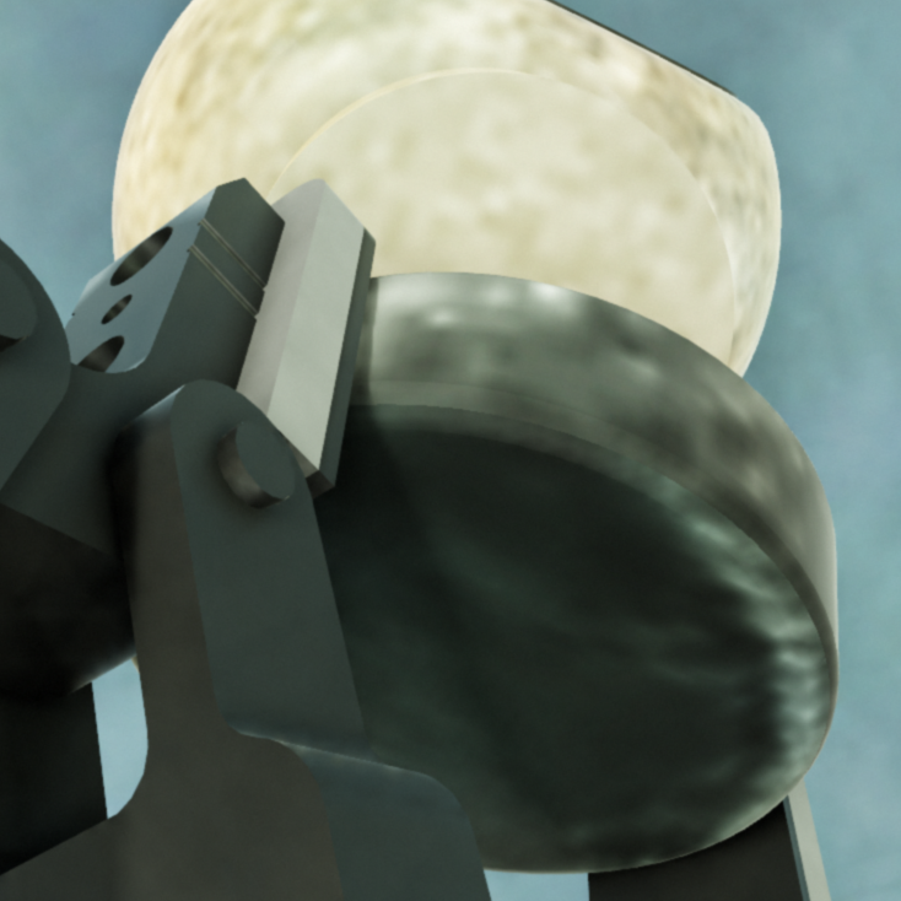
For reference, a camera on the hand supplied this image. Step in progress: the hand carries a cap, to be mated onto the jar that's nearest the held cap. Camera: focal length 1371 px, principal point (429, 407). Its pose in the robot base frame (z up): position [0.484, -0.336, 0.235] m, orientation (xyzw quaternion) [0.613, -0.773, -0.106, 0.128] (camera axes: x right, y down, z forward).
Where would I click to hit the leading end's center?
(487, 544)
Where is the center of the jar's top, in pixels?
(485, 331)
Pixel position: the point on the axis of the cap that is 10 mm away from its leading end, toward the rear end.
(468, 623)
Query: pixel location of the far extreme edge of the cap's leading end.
(588, 745)
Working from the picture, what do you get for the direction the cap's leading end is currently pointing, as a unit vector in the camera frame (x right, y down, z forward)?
[0.20, -0.65, 0.73]
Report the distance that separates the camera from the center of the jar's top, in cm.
14.7 cm
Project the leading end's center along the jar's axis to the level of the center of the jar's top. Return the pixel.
(467, 467)
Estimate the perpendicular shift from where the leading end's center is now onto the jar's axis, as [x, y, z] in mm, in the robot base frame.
[14.9, -5.1, 0.0]
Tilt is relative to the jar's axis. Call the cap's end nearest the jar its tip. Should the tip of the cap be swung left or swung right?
It should be swung left.
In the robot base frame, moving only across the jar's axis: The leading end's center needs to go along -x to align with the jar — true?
no
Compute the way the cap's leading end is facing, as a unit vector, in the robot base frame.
[0.32, -0.34, -0.89]
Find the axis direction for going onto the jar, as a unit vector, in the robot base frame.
[0.00, 0.00, -1.00]
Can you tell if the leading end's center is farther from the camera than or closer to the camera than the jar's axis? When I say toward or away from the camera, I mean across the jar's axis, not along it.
farther
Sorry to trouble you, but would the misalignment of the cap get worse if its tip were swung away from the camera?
No
